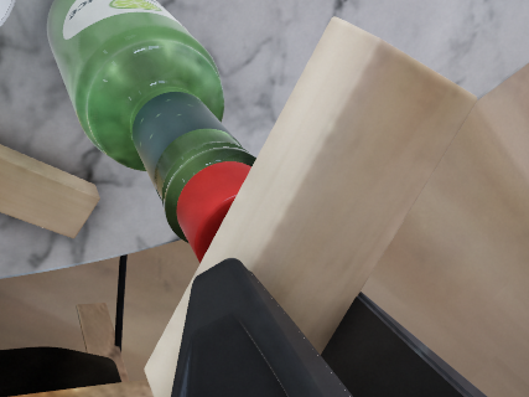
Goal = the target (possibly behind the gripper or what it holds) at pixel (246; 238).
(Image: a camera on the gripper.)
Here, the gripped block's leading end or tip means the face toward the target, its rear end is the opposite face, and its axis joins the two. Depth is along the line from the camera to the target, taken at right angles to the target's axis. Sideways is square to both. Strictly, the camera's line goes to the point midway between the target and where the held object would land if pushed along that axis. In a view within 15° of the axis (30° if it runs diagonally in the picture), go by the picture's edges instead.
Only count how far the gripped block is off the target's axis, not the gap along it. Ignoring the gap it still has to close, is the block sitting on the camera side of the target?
Yes
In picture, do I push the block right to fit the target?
No
